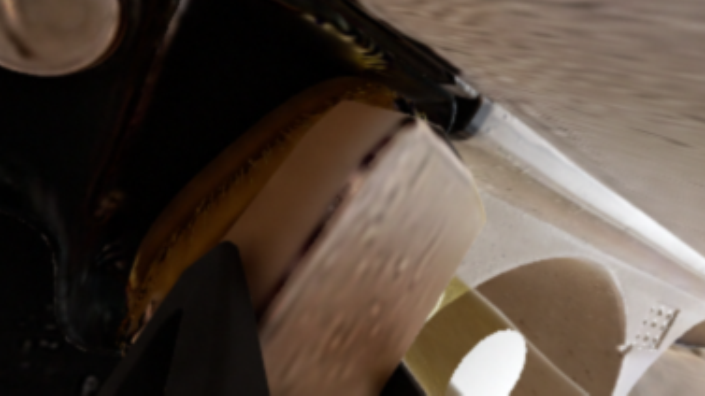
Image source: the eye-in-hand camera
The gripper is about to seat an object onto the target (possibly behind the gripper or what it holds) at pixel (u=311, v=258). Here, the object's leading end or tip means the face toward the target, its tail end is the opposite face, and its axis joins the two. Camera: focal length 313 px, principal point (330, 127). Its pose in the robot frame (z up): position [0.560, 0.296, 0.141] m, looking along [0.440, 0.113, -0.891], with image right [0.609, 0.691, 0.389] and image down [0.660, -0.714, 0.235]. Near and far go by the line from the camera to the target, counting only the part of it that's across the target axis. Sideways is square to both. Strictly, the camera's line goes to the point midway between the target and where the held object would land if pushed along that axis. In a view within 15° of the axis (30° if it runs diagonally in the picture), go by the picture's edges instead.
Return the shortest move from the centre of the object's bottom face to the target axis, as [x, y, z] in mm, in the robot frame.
[8.2, -2.9, 0.0]
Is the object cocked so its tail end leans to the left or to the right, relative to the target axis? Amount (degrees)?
Right, 4°
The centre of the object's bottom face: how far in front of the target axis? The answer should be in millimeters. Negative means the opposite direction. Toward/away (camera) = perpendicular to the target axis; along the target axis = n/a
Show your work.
Leading end at (306, 249), target at (311, 258)
Gap along the axis ≈ 5.7 mm
Pushed straight on, it lands at (300, 238)
Its miss has a component of 22.5 px toward the viewer
Scale that way ≈ 2.6 px/mm
Offset = 22.5 / 2.6 = 8.7 mm
=> 8.7
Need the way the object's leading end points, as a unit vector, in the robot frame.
[0.01, -0.08, -1.00]
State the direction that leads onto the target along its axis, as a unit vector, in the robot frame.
[0.00, 0.00, -1.00]
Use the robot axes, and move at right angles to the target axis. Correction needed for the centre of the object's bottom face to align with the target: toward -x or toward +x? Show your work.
Move to the right ≈ -0.1 mm, along [0.32, 0.95, 0.00]
Move away from the viewer ≈ 8.7 mm, along [0.95, -0.32, 0.00]
x: -0.1 × 0.32 + 8.7 × 0.95 = 8.2 mm
=> +x
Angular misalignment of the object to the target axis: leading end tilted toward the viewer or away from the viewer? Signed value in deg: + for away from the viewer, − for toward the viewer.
2
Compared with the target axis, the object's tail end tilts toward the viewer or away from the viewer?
Toward
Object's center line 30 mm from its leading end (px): (361, 324)
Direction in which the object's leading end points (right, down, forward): [-0.44, -0.17, 0.88]
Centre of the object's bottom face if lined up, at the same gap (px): (317, 269)
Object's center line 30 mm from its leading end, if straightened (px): (354, 335)
